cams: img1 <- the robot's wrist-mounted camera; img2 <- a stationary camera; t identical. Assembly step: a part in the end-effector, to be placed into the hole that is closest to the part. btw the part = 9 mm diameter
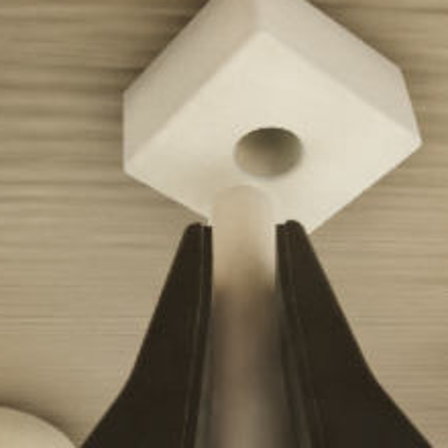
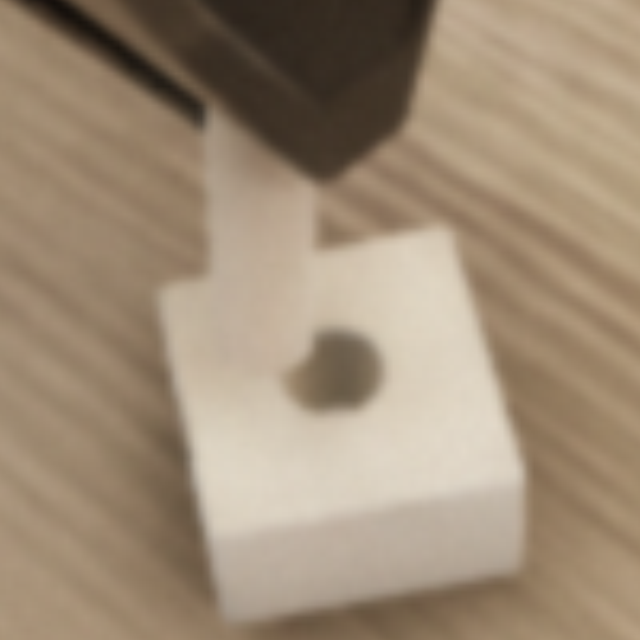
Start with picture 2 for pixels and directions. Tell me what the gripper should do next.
Tilt the part's tail end 6° left and 11° closer to the camera, pivoting on its leading end. Shift the part 6.0 mm right and 0.6 mm farther from the camera. Then slide it straight in.
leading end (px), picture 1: (242, 212)
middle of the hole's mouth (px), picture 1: (268, 156)
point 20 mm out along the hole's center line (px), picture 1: (284, 266)
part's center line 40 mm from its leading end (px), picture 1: (250, 422)
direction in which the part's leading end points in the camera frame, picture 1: [0.00, -0.52, 0.85]
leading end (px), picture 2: (261, 344)
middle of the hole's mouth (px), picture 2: (331, 369)
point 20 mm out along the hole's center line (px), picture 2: (317, 230)
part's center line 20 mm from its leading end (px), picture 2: (261, 165)
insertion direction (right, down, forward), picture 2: [0.15, 0.51, 0.85]
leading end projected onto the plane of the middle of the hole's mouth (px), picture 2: (267, 381)
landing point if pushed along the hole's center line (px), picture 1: (238, 182)
